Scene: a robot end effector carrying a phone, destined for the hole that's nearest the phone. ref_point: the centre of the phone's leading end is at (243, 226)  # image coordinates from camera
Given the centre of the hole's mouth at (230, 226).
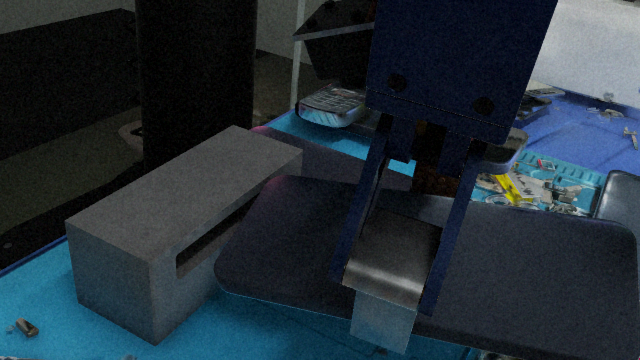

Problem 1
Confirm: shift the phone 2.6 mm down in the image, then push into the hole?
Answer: Not yet. Tilt the phone's tail end 12 deg down in the image, pivoting on its leading end. Turn it 12 deg clockwise, as seen from its tail end. Then make that move, and push it straight in.
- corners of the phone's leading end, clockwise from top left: (268, 177), (271, 192), (215, 282), (209, 267)
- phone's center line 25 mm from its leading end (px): (291, 234)
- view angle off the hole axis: 61 deg
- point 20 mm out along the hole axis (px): (265, 241)
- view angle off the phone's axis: 64 deg
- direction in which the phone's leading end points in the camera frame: [-0.93, -0.13, 0.34]
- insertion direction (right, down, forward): [-0.87, -0.32, 0.38]
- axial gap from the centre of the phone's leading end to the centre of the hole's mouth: 7.1 mm
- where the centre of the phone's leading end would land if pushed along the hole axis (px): (231, 221)
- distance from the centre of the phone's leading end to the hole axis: 3.0 mm
